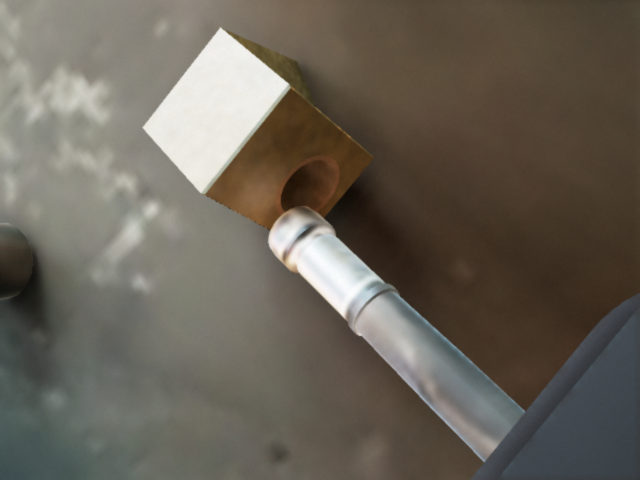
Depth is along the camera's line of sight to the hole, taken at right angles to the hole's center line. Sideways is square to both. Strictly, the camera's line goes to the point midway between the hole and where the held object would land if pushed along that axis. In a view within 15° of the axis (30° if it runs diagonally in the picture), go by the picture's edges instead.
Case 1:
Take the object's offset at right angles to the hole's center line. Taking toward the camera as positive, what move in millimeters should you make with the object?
-3.7 mm
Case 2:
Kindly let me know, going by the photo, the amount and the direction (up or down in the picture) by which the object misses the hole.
Down, 9.5 mm
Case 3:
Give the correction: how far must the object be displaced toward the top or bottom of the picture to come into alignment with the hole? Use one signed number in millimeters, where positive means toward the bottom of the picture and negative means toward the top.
-9.5 mm
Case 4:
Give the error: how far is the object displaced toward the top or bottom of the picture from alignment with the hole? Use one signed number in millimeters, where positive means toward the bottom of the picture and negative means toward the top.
+9.5 mm
